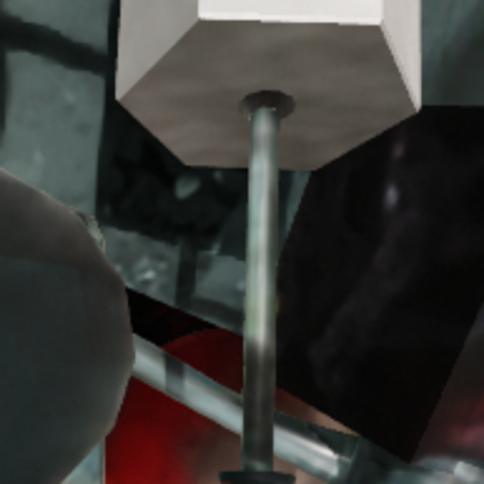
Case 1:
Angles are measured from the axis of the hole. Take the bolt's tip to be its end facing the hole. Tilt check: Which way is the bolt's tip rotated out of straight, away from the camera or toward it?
The tip is rotated 2° away from the camera.
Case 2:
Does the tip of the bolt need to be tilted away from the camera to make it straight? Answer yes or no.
no
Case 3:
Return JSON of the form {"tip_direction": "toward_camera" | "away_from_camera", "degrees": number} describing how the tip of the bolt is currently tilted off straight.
{"tip_direction": "away_from_camera", "degrees": 2}
